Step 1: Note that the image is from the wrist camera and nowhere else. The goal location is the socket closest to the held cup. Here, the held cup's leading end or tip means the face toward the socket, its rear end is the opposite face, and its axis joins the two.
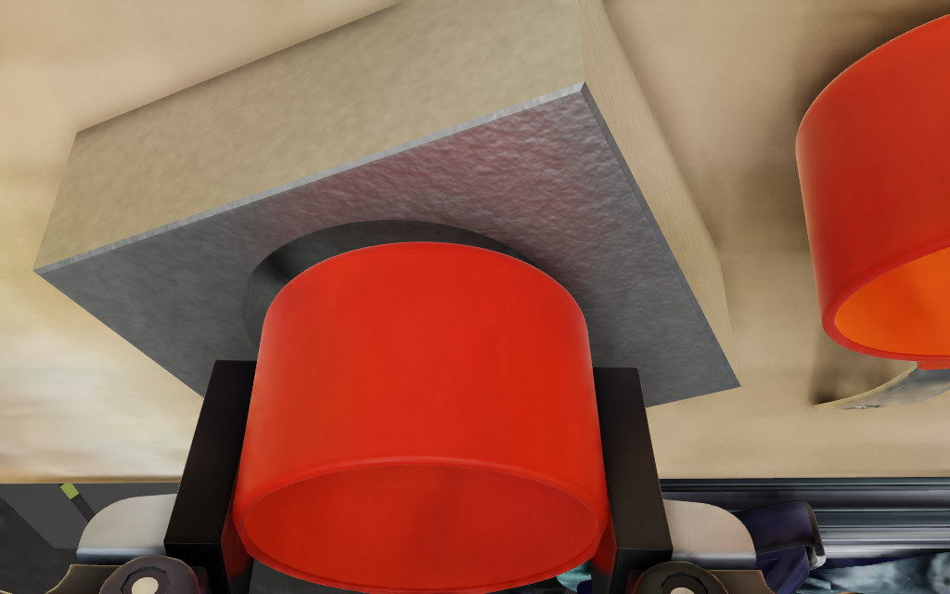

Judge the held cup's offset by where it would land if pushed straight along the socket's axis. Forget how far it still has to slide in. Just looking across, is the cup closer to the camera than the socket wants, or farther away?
closer

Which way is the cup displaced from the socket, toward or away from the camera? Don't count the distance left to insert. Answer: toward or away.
toward

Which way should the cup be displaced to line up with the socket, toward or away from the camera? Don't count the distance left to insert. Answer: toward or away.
away

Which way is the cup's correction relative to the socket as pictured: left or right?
Left

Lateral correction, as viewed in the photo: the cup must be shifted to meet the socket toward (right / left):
Left

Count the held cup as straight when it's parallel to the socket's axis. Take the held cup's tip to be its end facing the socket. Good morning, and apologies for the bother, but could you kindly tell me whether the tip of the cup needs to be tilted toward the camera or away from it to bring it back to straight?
Away

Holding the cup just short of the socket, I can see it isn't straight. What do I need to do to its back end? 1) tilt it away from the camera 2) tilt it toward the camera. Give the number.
2

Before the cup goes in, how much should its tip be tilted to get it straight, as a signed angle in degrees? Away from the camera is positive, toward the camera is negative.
+3°
